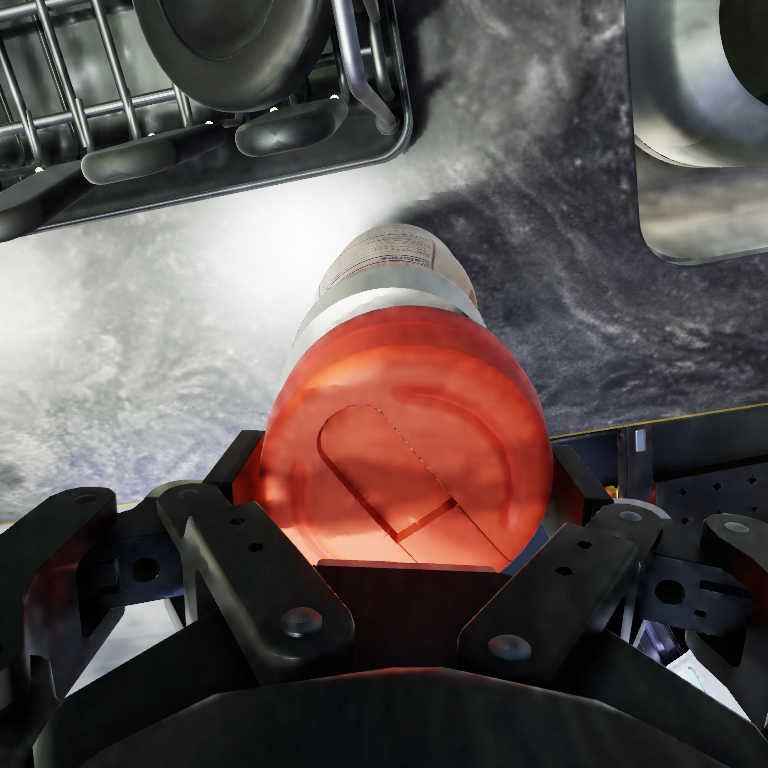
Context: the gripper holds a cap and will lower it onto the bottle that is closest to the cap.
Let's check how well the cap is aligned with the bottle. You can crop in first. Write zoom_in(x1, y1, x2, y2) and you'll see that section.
zoom_in(180, 220, 610, 650)
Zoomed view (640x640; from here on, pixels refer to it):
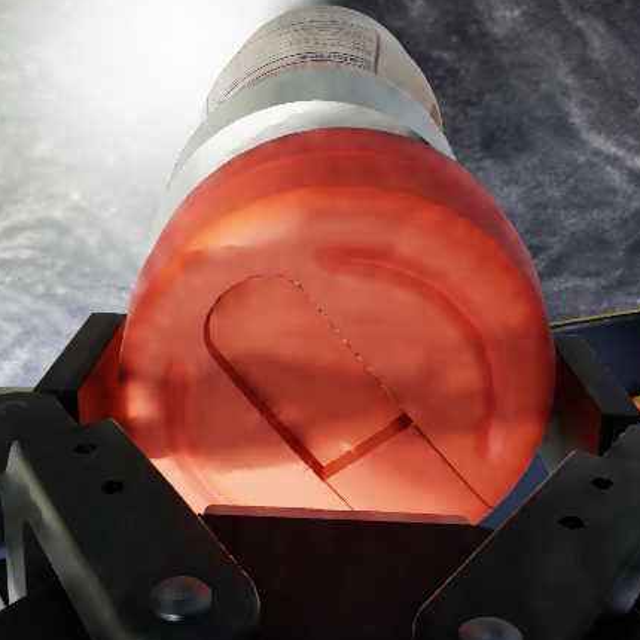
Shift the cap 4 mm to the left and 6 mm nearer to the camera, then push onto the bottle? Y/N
No. Tilt the cap's tail end 3° nearer to the camera, pivoting on its leading end. Then make that move, and push it straight on.
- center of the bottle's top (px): [313, 269]
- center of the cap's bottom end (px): [332, 314]
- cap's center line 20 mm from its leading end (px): [332, 368]
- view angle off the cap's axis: 27°
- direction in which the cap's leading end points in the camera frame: [0.03, -0.39, 0.92]
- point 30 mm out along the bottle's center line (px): [307, 334]
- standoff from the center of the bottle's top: 9 mm
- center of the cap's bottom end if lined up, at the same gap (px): [312, 285]
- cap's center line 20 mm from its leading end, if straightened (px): [330, 363]
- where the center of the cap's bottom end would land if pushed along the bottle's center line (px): [332, 296]
